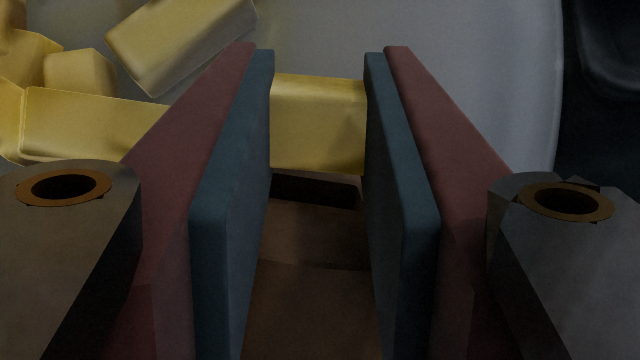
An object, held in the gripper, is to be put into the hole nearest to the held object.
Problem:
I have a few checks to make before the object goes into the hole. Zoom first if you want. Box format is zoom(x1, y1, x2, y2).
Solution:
zoom(190, 20, 480, 310)
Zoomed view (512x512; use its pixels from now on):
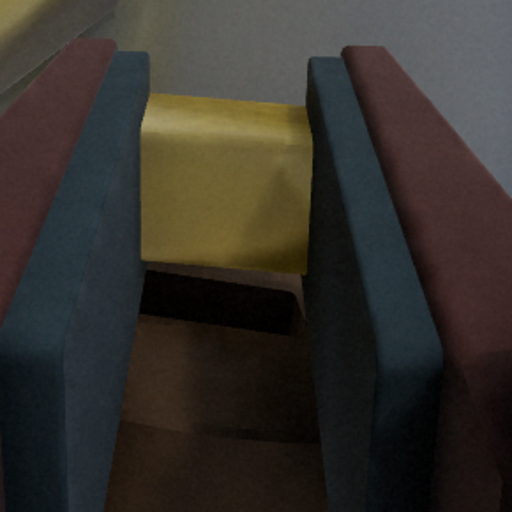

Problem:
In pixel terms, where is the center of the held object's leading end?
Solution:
(211, 242)

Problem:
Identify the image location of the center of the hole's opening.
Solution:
(197, 298)

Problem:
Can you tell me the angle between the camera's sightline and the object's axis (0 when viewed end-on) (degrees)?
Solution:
69°

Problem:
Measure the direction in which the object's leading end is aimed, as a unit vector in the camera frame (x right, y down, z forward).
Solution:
[-0.07, 0.92, 0.39]

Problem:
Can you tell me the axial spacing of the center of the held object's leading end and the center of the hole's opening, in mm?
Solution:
8 mm

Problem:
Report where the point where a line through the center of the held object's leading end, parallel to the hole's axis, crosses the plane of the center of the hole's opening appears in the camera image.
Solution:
(197, 323)

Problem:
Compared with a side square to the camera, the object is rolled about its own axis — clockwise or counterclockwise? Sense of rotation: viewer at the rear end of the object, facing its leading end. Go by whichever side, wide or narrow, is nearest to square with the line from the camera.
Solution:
Clockwise

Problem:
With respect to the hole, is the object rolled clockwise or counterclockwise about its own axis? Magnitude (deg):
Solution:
Clockwise, 6°

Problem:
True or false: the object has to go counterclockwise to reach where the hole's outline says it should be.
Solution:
True.

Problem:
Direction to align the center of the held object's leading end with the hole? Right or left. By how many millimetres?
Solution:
0 mm

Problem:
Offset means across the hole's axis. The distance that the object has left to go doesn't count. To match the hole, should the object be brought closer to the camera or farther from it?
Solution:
Farther

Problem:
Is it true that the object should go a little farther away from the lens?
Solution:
Yes

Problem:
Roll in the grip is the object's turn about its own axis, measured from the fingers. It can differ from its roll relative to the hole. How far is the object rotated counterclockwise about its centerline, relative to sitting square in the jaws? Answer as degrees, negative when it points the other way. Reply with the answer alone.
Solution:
-4

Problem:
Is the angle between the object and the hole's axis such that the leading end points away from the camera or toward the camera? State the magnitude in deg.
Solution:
Away, 7°

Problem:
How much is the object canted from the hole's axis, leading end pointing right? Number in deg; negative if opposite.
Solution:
6

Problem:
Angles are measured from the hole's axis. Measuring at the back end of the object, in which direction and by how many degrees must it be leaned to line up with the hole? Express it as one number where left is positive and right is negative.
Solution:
-6°

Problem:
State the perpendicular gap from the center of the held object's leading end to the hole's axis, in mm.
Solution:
8 mm
